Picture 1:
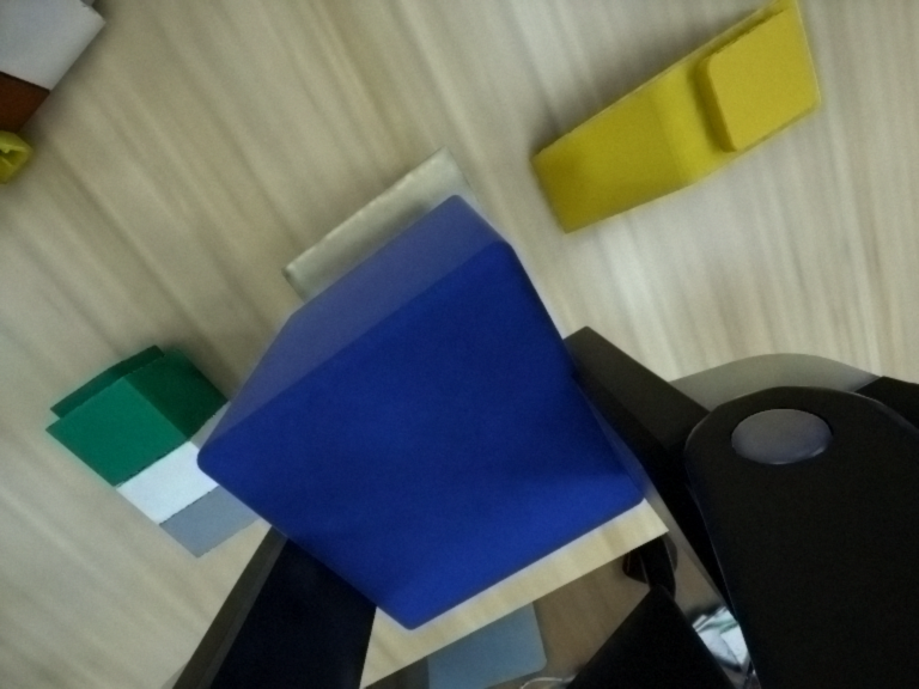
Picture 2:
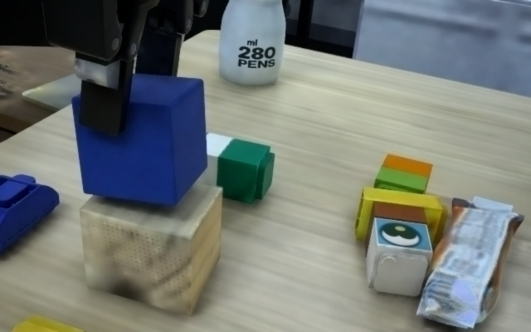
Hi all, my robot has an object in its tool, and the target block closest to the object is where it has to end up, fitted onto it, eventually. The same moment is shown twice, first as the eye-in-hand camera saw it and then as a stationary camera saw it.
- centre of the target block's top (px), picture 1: (428, 308)
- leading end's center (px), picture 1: (429, 338)
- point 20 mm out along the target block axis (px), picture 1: (432, 327)
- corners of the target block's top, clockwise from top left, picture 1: (269, 261), (447, 141), (564, 348), (412, 443)
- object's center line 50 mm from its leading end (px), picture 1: (448, 473)
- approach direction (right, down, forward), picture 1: [-0.12, -0.30, 0.95]
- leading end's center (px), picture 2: (148, 181)
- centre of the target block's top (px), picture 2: (154, 197)
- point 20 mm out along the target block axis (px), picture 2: (155, 164)
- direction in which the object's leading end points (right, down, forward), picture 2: [0.00, 0.92, 0.40]
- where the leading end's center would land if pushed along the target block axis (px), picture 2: (148, 191)
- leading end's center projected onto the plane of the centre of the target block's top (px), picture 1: (428, 331)
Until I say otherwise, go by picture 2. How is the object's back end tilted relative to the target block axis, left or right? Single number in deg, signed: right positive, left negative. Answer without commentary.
-4
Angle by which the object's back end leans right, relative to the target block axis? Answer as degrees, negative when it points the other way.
-4
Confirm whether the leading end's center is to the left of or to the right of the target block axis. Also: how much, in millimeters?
left, 3.3 mm
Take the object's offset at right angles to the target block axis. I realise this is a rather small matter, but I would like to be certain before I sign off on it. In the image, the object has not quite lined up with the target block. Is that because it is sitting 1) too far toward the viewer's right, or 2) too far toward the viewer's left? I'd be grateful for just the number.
2
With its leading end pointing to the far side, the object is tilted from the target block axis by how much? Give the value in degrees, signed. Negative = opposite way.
-7
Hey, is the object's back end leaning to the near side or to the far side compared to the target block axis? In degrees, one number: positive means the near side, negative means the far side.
-7
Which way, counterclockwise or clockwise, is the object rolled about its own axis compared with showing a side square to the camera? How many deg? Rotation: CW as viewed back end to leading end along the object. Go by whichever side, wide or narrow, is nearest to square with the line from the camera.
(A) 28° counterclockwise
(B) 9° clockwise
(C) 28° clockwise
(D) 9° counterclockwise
C
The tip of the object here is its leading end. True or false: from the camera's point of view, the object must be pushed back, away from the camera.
False
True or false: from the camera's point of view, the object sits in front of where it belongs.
False
